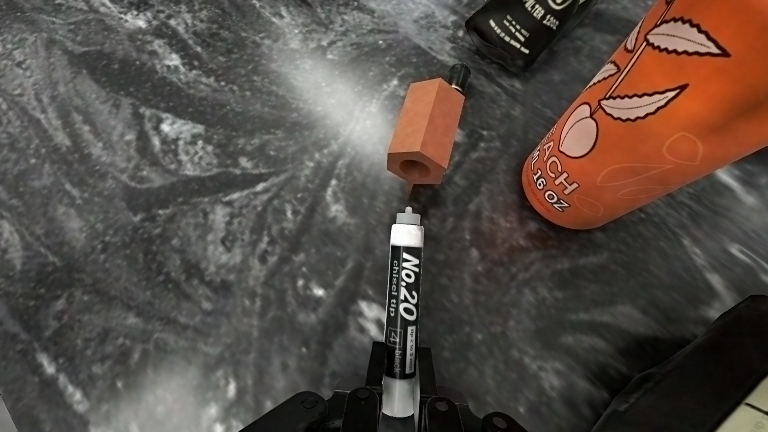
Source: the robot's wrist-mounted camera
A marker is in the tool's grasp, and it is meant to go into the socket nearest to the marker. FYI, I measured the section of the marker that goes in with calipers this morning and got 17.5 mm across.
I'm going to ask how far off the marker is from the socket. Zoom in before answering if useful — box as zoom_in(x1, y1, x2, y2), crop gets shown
zoom_in(280, 100, 540, 360)
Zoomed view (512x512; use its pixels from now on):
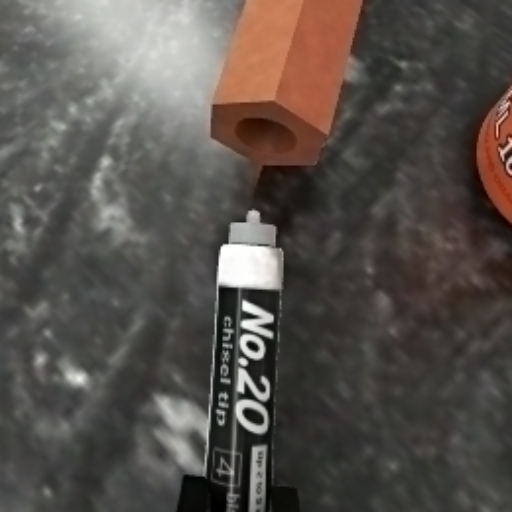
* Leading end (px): (254, 209)
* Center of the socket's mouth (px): (265, 136)
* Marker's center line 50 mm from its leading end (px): (242, 397)
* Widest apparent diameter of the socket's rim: 65 px
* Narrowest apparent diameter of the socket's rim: 33 px
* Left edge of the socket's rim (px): (234, 127)
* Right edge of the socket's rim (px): (296, 145)
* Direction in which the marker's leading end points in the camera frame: [0.07, -0.99, 0.10]
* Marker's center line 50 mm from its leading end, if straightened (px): (201, 391)
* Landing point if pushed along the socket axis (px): (274, 138)
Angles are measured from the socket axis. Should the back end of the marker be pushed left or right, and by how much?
Left, 13°
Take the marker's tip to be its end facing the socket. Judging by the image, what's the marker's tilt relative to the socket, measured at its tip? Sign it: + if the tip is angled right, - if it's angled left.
-13°
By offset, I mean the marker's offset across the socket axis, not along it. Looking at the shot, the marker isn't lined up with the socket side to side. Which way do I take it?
Left
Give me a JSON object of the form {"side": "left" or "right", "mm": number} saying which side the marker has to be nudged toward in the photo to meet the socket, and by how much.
{"side": "left", "mm": 2.7}
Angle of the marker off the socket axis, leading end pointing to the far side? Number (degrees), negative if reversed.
-15
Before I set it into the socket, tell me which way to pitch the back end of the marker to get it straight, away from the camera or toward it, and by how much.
Toward the camera by 15°
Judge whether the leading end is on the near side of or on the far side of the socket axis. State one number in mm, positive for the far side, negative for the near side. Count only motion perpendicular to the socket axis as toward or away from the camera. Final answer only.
-0.3
